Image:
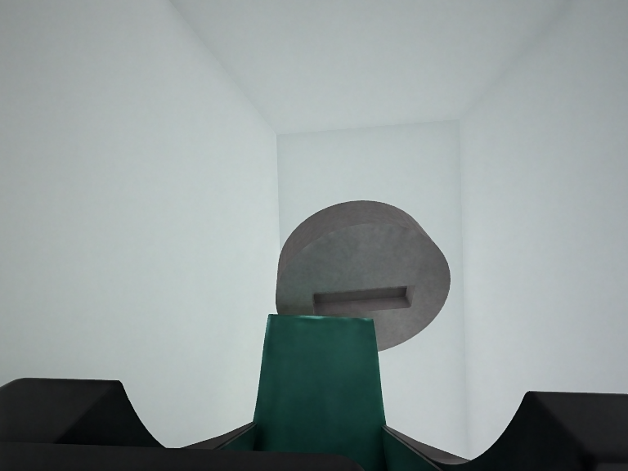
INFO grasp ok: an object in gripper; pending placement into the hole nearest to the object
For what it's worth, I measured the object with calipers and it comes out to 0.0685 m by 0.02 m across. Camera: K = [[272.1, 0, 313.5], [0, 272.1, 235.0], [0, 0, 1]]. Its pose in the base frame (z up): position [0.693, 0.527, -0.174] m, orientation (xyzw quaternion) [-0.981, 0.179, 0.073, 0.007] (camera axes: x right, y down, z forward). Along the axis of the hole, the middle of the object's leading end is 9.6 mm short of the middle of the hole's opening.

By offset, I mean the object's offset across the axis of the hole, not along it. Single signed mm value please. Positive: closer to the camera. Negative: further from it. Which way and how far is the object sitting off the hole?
-4
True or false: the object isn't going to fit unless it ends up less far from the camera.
True
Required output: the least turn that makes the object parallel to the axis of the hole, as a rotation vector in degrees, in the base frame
[-5, 7, 4]
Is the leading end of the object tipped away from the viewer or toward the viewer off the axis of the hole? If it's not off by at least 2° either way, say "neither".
Toward
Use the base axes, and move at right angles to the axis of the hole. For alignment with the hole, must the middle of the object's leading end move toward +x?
Yes
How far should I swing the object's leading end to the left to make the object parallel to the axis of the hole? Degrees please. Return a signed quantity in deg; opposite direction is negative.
7
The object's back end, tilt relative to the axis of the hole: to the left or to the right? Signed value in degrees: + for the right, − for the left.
-7
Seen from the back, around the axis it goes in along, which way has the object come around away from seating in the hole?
Clockwise
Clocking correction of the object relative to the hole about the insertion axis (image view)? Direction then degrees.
CCW 4 deg
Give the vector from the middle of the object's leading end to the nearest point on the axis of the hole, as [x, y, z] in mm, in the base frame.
[32.3, -1.4, -0.9]
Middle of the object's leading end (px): [320, 324]
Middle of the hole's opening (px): [363, 300]
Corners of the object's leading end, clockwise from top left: [268, 313], [373, 317], [368, 334], [270, 330]
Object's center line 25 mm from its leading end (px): [319, 360]
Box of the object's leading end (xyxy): [268, 313, 373, 334]
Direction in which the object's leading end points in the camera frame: [0.03, -0.61, 0.79]
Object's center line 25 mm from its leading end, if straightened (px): [323, 357]
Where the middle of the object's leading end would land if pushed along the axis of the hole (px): [319, 313]
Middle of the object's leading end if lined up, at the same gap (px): [366, 311]
